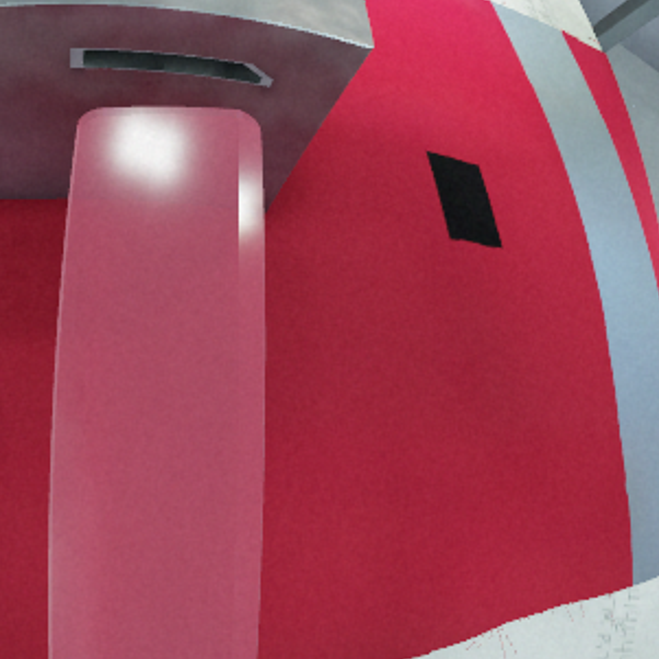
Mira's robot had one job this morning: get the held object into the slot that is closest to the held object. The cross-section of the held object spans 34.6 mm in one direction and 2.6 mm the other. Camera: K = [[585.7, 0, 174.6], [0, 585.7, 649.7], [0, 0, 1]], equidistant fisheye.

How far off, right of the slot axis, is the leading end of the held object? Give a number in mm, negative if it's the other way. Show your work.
Leading end at [170, 110], slot at [174, 63]
Gap along the axis ≈ 18.3 mm
Pushed straight in, it lands at [172, 53]
Its miss has a component of 1.7 px left
Scale that way ≈ 4.88 px/mm
Offset = 1.7 / 4.88 = 0.3 mm
=> -0.3
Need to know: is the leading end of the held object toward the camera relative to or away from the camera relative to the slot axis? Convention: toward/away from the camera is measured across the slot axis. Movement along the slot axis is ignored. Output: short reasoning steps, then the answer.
Leading end at [170, 110], slot at [174, 63]
Gap along the axis ≈ 18.3 mm
Pushed straight in, it lands at [172, 53]
Its miss has a component of 9.6 px toward the camera
Scale that way ≈ 2.97 px/mm
Offset = 9.6 / 2.97 = 3.2 mm
=> Toward
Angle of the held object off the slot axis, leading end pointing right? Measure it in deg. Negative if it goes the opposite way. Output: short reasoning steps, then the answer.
Leading end at [170, 110]
50 mm back along its center line: [161, 326]
If it were straight, that would be at [161, 328]
The difference has a component of 0.0 px right
At about 6.0 px/mm, that's 0.0 / 6.0 = 0.0 mm
Its rear end leans asin(0.0 / 50) = 0° that way
=> 0
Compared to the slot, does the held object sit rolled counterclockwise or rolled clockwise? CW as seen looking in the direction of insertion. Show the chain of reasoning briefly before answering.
Across its leading end, its midline runs from [87, 112] to [253, 114]
Matched to the slot, that would run from [87, 106] to [251, 121]
So it's rolled about 8° counterclockwise
=> Counterclockwise
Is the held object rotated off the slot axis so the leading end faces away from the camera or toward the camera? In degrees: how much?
Away, 1°
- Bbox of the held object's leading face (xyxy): [85, 106, 251, 118]
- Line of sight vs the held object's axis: 47°
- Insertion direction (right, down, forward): [0.03, -0.98, -0.20]
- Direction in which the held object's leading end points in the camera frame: [0.03, -0.98, -0.18]
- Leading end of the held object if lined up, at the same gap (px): [171, 120]
